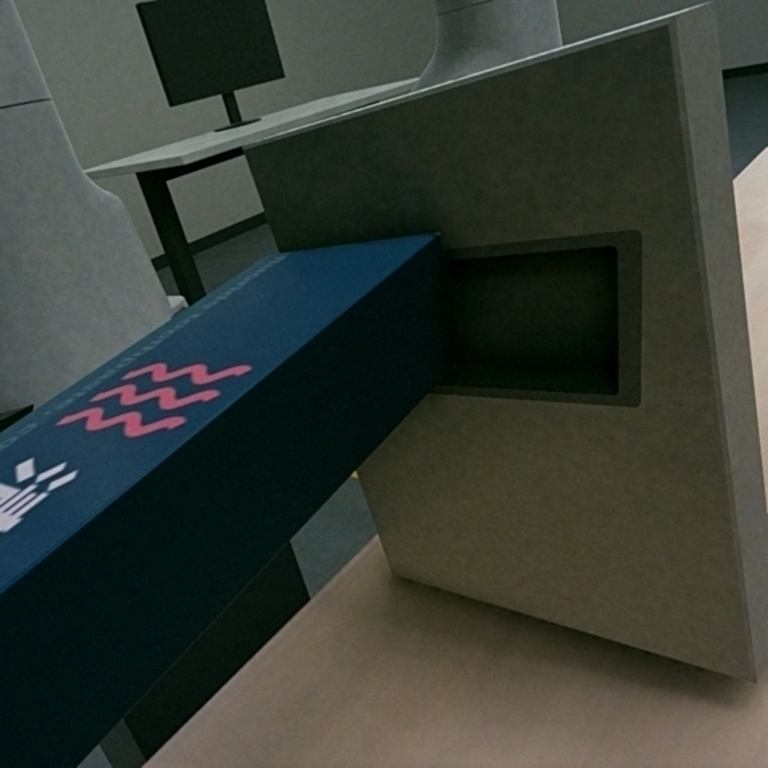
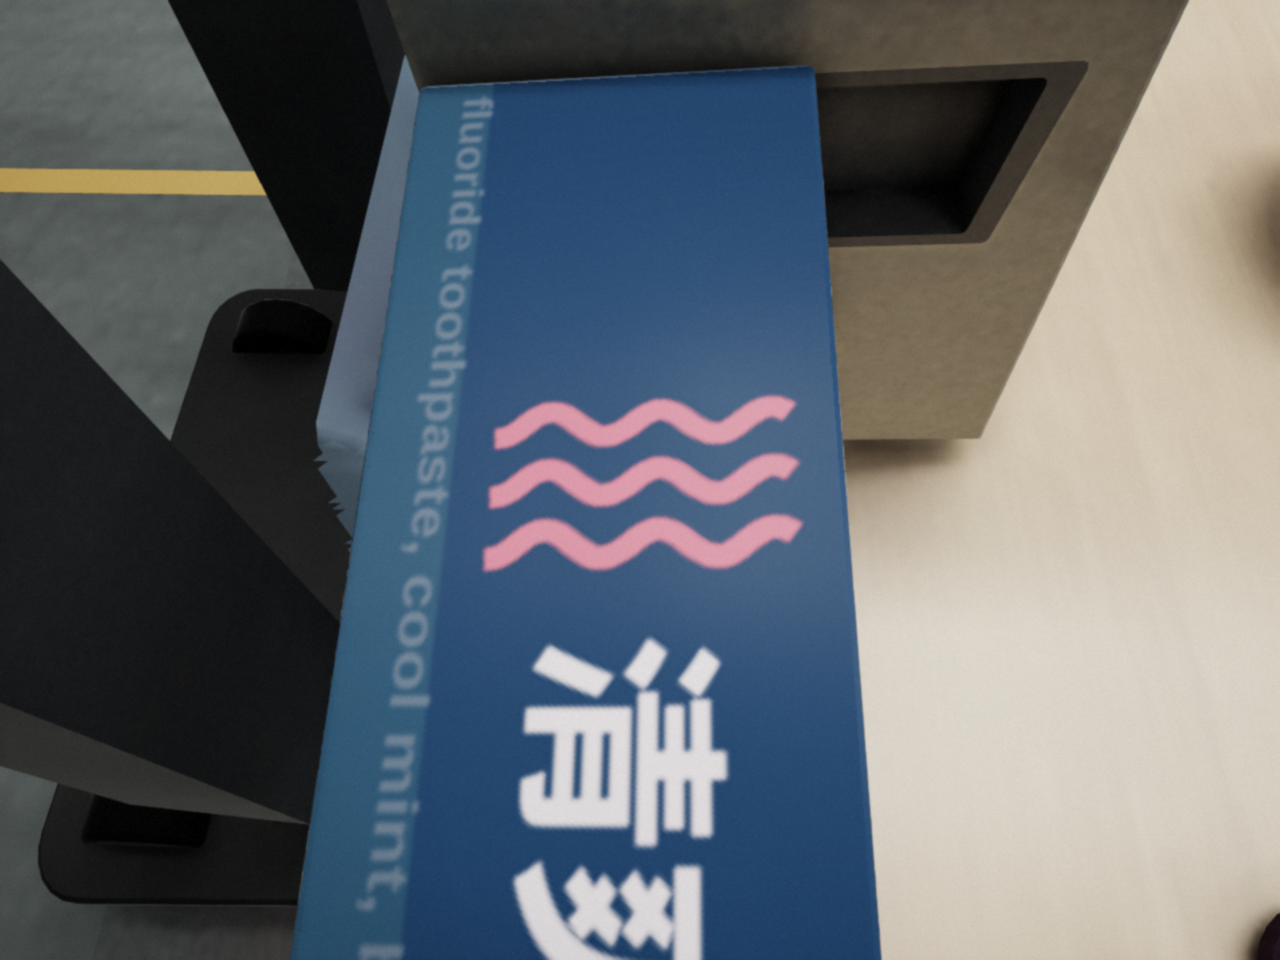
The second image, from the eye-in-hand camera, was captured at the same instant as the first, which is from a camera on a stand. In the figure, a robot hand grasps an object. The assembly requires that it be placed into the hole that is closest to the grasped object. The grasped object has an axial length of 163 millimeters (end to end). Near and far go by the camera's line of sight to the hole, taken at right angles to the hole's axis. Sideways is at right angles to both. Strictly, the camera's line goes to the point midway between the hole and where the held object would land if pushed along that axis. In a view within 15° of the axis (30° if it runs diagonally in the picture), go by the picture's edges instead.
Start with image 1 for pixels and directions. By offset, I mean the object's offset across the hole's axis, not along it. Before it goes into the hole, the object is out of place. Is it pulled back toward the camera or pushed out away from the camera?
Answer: Pushed out
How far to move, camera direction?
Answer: 25 mm toward the camera.
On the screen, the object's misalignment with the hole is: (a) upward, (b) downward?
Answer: (a) upward
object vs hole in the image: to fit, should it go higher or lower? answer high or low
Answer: low
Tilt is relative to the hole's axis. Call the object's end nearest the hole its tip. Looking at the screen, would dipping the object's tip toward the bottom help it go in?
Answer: Yes
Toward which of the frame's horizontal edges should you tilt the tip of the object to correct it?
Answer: Toward the bottom edge
